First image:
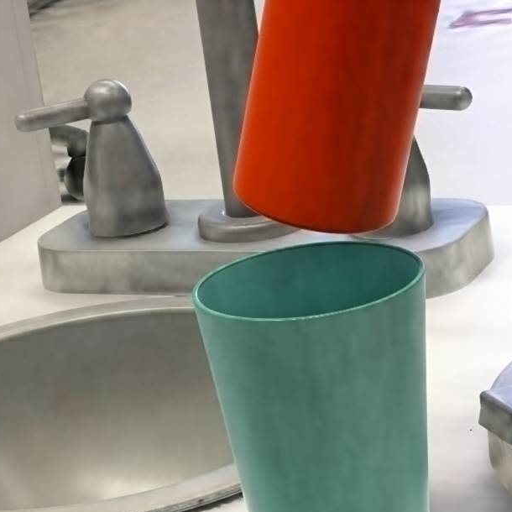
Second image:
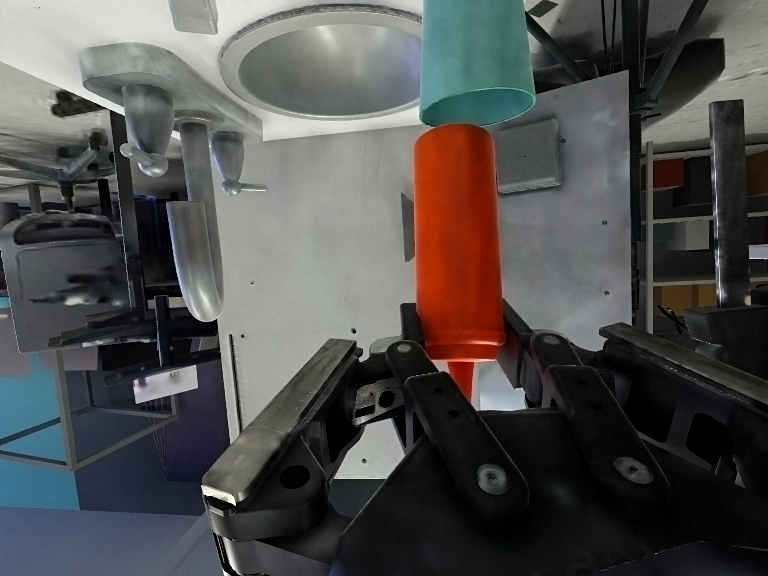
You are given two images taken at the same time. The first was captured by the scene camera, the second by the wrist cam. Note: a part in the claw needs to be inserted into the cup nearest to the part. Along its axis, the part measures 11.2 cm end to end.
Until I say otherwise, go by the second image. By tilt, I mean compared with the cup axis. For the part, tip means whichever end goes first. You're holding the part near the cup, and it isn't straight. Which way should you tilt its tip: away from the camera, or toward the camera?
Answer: toward
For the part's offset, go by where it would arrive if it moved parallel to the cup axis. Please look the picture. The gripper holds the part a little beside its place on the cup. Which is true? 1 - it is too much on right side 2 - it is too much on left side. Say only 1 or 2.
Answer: 2
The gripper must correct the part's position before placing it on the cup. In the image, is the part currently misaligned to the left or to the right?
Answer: To the left
